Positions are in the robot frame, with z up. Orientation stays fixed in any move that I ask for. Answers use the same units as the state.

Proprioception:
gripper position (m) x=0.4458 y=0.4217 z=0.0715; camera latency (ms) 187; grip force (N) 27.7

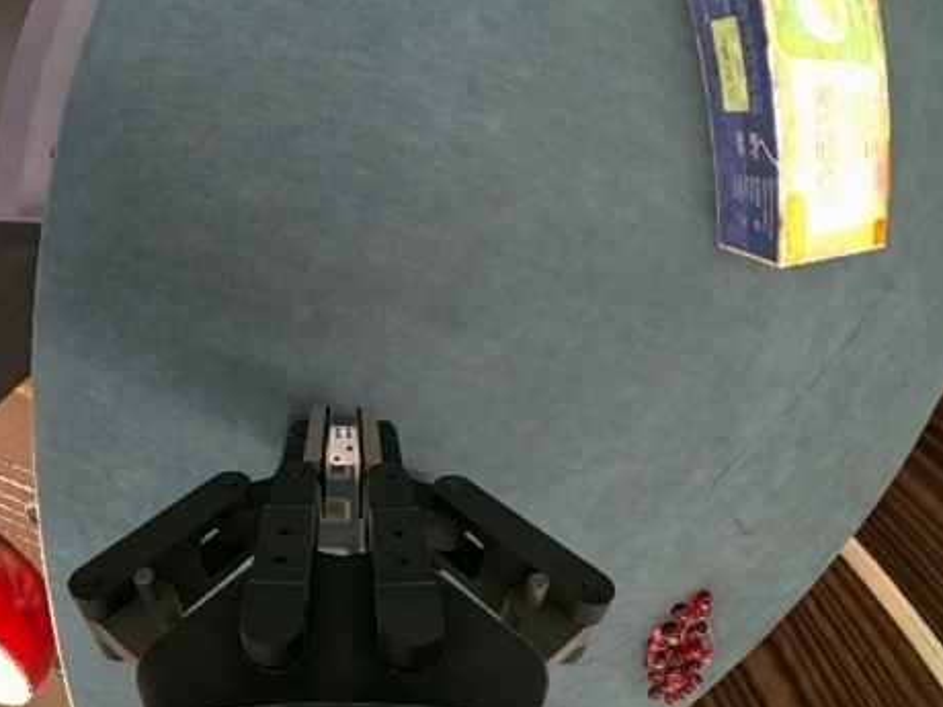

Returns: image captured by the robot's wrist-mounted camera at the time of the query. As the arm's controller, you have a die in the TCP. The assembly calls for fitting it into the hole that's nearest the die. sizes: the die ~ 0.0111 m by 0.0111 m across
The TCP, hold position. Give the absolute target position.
x=0.4458 y=0.4217 z=0.0715

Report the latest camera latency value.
187 ms
